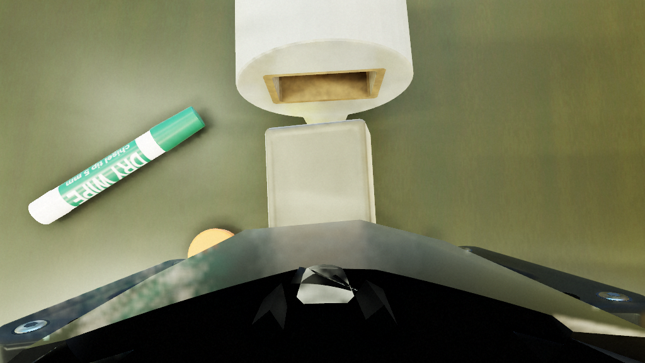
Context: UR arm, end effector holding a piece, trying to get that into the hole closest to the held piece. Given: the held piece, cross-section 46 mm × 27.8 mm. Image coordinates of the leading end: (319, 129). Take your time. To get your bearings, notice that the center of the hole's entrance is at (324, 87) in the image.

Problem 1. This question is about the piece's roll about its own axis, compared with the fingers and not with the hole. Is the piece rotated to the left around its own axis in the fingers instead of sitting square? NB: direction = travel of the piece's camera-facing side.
yes

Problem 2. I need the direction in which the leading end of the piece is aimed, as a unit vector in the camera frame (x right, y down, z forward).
[-0.05, -1.00, 0.07]

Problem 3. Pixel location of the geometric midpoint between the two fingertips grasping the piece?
(321, 256)

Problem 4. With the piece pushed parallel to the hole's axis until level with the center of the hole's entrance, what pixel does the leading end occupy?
(317, 90)

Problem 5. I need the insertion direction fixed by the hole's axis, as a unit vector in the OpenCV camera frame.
[-0.05, -0.98, 0.17]

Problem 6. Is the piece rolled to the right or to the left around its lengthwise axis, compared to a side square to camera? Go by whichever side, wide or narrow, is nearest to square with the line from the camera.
left

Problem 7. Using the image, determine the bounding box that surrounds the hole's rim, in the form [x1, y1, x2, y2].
[271, 70, 377, 102]

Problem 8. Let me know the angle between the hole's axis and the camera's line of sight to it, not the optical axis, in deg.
66°

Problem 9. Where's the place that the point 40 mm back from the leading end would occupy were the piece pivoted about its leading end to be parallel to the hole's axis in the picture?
(324, 212)

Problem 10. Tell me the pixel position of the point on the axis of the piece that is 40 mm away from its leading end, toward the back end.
(324, 213)

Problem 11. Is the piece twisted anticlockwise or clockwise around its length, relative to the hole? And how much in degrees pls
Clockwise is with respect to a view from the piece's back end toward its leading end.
anticlockwise, 11°

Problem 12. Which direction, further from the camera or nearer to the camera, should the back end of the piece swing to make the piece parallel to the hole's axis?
nearer

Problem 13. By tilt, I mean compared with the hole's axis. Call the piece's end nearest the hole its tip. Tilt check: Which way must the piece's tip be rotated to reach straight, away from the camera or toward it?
The tip must be rotated 6° away from the camera.
